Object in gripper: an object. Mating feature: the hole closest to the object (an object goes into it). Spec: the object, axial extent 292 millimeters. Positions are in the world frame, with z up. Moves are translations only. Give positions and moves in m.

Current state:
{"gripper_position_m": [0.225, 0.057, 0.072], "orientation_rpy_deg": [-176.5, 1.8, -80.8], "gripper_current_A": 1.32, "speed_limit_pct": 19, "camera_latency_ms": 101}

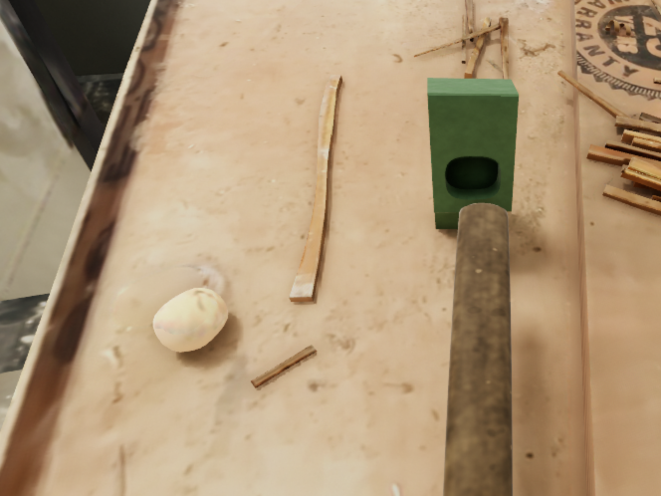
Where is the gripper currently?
[0.225, 0.057, 0.072]
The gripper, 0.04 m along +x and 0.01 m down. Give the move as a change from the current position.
[0.040, 0.000, -0.010]
